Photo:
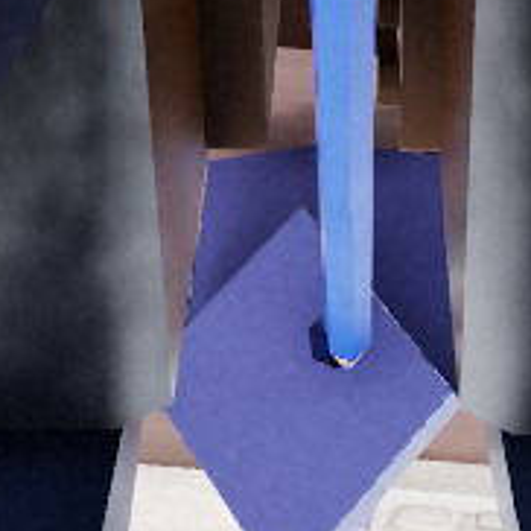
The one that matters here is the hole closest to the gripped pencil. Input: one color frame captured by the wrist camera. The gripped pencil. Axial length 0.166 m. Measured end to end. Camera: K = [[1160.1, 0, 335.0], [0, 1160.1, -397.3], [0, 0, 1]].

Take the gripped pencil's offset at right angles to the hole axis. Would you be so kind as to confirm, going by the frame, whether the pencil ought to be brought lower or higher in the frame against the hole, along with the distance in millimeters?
Higher, 4.1 mm
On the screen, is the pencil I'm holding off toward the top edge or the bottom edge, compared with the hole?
bottom
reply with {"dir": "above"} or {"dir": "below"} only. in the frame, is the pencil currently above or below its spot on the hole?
{"dir": "below"}
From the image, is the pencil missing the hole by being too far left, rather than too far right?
No
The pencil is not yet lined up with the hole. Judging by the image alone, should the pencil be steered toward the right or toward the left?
Toward the left
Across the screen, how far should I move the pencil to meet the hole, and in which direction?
2.9 mm to the left
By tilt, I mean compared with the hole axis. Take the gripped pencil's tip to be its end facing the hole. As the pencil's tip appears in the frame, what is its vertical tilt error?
Tip tilted down
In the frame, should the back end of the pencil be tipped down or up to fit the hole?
down
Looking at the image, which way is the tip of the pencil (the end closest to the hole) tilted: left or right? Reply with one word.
left
